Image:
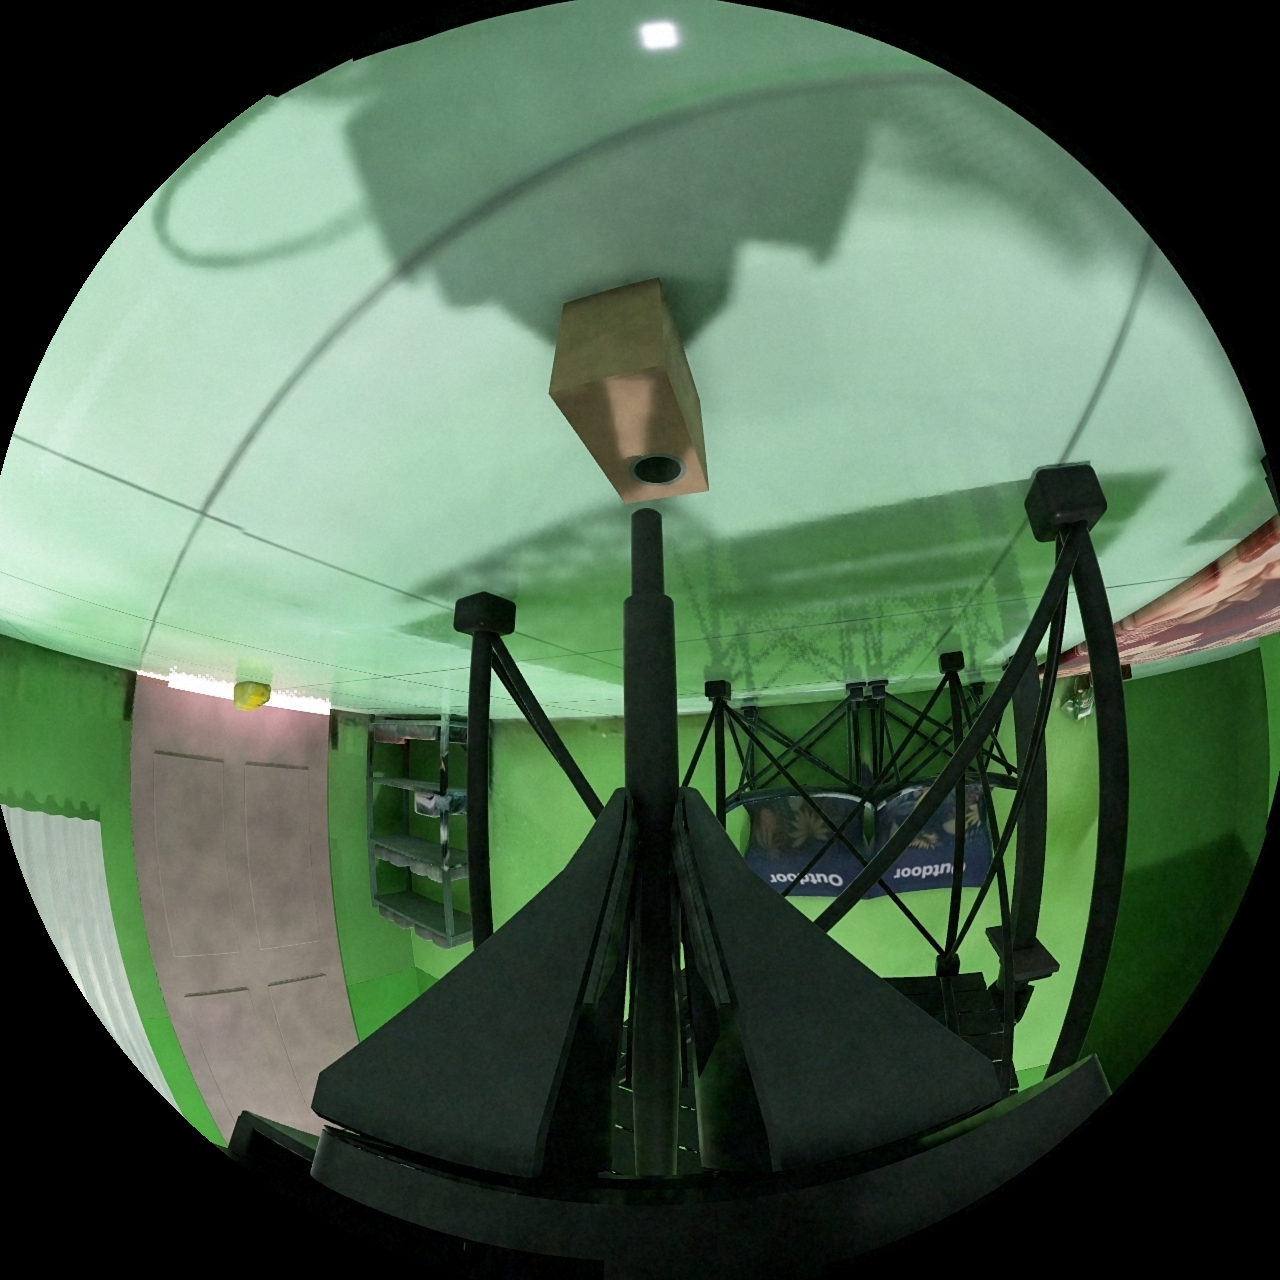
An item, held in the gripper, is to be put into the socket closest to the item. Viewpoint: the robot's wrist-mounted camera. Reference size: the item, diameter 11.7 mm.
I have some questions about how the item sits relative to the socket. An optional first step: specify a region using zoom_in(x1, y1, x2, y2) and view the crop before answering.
zoom_in(470, 410, 780, 720)
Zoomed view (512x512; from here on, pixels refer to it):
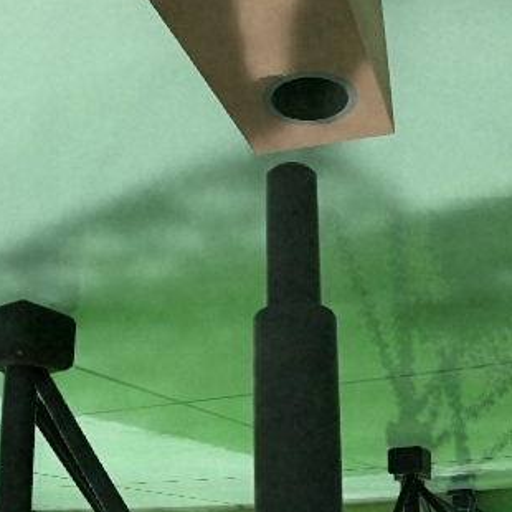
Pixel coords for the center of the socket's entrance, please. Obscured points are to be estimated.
[309, 99]
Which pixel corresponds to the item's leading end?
[290, 172]
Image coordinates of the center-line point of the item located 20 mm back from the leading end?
[293, 296]
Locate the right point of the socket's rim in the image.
[348, 99]
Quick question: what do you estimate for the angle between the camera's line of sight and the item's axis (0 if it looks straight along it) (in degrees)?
61°
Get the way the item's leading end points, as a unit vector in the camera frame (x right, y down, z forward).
[-0.02, -0.97, 0.23]
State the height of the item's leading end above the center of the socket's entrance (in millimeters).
15.6 mm
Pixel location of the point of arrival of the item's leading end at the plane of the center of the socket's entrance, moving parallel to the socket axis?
[289, 89]
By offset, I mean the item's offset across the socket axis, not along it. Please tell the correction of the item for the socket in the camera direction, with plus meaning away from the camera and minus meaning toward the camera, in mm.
+3.0 mm
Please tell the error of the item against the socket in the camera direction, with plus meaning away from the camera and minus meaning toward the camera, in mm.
-3.0 mm
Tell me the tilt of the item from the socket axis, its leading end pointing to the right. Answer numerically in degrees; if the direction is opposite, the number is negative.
0
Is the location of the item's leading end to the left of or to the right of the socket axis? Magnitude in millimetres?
Left, 3.2 mm
